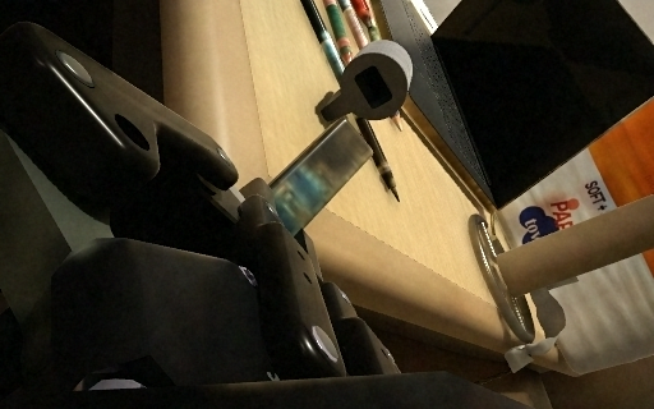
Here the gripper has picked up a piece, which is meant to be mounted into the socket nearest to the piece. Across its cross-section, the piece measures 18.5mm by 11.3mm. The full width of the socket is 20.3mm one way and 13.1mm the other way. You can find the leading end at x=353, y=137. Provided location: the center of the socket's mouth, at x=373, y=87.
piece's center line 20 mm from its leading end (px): x=321, y=169
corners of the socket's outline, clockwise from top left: x=352, y=77, x=374, y=64, x=394, y=98, x=372, y=110
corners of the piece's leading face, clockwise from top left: x=331, y=123, x=345, y=113, x=376, y=151, x=360, y=159
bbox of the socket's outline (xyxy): [352, 64, 394, 110]
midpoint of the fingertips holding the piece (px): x=258, y=228
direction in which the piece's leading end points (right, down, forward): [0.60, -0.64, 0.48]
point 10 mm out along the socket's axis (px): x=370, y=92
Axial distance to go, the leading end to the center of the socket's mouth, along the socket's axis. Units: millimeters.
Hard to tell from nearly end-on: about 72 to 100 mm. A look from the side would help.
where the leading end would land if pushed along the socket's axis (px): x=378, y=88
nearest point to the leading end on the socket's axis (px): x=346, y=136
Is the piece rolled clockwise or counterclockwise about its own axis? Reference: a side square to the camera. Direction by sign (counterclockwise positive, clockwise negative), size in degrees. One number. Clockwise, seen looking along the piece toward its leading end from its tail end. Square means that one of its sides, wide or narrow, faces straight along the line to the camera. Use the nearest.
-9.0
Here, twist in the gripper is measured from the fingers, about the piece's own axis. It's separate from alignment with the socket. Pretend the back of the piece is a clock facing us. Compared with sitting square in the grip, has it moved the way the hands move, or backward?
It has moved backward, 8.6°.
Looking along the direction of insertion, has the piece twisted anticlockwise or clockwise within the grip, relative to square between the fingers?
anticlockwise
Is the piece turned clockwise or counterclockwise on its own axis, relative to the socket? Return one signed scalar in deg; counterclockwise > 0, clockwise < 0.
8.6
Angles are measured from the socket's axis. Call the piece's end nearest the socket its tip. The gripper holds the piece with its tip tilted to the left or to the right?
The tip is tilted to the right.
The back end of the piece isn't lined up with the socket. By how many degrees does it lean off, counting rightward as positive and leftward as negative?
-25.9°
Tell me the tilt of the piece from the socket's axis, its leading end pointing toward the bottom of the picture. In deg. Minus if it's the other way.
-21.0
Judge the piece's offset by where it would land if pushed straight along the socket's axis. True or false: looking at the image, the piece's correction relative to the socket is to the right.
False
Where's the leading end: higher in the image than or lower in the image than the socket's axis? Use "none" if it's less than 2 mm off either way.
none
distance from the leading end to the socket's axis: 2.7 mm
